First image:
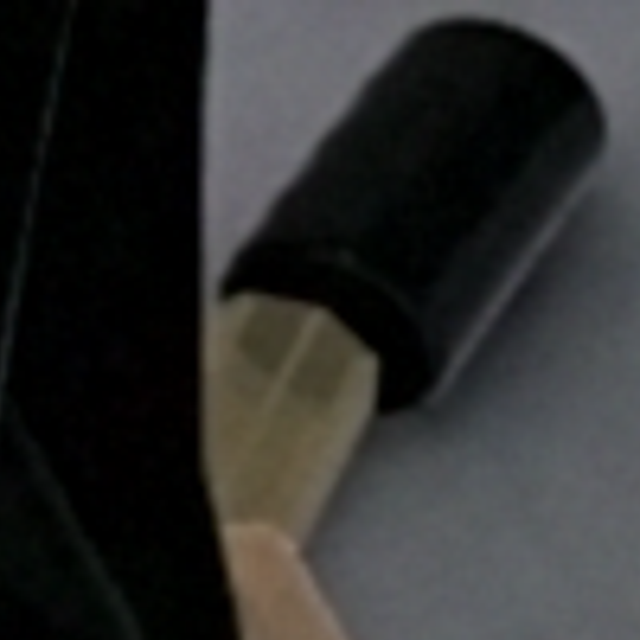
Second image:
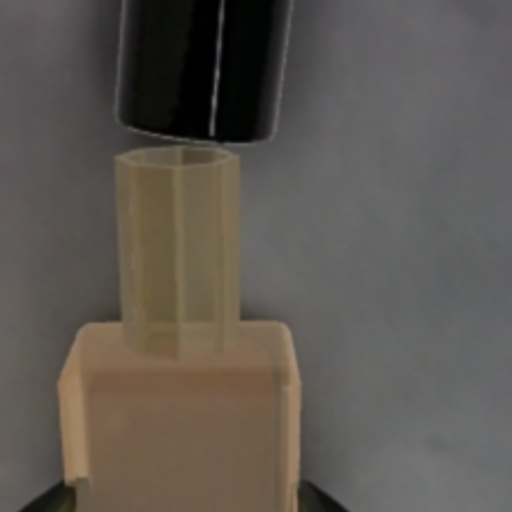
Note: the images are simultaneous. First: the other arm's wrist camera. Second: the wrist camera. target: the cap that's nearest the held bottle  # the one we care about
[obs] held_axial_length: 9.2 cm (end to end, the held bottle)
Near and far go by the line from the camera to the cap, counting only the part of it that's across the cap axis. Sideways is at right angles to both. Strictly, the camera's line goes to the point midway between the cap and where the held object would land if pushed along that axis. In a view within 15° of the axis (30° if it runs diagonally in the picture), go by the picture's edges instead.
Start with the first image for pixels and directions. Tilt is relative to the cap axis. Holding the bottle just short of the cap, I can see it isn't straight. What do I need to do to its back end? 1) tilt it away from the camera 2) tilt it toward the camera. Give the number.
1
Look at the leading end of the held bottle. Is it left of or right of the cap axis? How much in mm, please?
Left, 1.7 mm
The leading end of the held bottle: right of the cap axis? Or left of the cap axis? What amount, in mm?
Left, 1.7 mm
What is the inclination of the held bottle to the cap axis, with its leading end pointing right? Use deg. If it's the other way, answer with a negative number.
-5
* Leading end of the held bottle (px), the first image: x=283, y=363
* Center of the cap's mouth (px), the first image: x=327, y=335
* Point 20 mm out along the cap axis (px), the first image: x=206, y=512
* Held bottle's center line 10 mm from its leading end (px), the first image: x=236, y=450
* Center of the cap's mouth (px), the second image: x=194, y=130
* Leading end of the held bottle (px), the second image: x=177, y=156
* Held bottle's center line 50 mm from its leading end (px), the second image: x=184, y=484
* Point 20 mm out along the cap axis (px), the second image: x=180, y=273
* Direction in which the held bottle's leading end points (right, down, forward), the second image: [-0.01, -0.94, -0.35]
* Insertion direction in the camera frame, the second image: [0.11, -0.93, -0.34]
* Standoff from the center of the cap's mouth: 3.7 mm
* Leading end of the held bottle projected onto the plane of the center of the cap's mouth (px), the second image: x=179, y=128
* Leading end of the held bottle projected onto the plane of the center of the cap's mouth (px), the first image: x=305, y=332
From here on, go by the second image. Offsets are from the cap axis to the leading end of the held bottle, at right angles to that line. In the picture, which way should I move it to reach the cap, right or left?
right
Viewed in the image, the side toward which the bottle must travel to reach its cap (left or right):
Right
